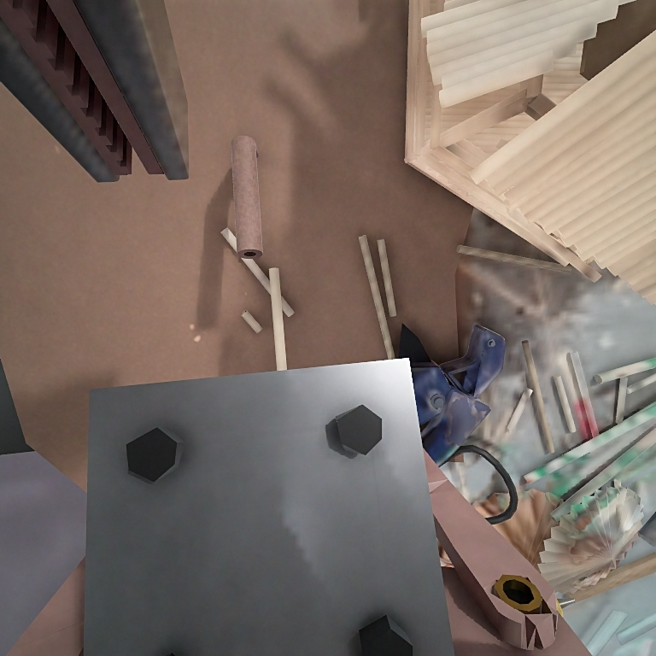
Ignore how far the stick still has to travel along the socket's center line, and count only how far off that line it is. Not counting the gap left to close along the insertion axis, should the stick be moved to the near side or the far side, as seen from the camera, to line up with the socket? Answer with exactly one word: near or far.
near

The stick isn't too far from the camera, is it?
Yes, it is.

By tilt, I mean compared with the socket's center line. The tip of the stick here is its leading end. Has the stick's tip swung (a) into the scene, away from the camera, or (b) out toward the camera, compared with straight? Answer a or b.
b

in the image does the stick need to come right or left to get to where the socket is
left
